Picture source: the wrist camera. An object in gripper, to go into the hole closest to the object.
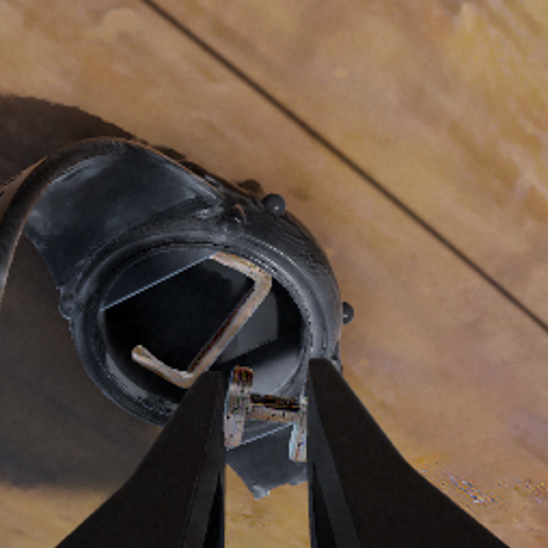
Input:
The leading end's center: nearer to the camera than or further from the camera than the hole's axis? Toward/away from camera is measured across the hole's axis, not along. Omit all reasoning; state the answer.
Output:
nearer
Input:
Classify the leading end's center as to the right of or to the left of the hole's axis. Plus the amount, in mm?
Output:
right, 12 mm
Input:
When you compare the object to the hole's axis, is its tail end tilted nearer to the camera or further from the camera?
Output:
nearer
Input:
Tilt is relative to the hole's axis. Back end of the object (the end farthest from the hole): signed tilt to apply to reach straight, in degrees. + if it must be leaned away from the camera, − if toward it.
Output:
7°
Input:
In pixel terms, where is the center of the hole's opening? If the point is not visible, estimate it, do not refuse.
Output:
(199, 340)
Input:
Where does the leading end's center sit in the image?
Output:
(271, 408)
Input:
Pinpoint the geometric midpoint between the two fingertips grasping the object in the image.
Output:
(264, 397)
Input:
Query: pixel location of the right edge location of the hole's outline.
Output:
(305, 351)
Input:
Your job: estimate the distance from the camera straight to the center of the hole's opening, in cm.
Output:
13.2 cm
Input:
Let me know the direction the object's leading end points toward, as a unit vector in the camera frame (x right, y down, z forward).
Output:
[-0.03, -0.35, 0.94]
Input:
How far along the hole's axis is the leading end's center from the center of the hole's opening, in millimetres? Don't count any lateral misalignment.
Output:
17 mm
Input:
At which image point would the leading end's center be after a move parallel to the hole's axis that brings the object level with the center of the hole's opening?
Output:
(273, 341)
